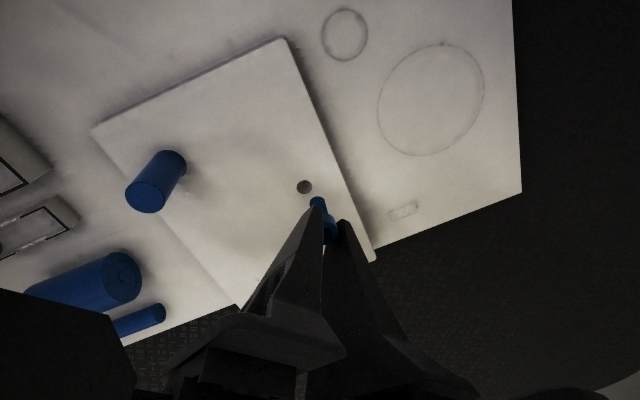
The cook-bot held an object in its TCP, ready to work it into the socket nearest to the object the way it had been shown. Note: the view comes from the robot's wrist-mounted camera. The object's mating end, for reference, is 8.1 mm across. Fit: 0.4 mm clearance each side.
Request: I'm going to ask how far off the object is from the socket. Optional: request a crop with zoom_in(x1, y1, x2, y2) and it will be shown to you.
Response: zoom_in(260, 130, 360, 230)
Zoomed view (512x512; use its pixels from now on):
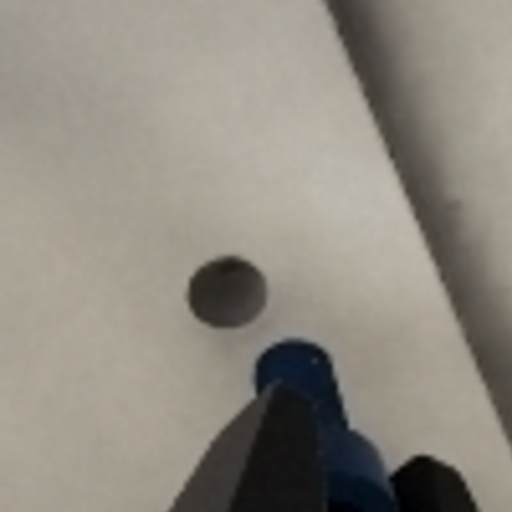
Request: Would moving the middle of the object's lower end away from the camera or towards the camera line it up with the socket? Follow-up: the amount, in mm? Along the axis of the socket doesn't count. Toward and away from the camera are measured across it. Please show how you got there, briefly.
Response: Leading end at (292, 371), socket at (228, 294)
Gap along the axis ≈ 21.4 mm
Pushed straight in, it lands at (272, 272)
Its miss has a component of 13.3 px towards the camera
Scale that way ≈ 7.78 px/mm
Offset = 13.3 / 7.78 = 1.7 mm
So: 1.7 mm away
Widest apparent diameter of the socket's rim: 80 px
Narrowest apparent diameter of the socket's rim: 69 px
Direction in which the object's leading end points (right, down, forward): [-0.12, -0.49, 0.86]
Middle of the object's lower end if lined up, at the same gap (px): (243, 394)
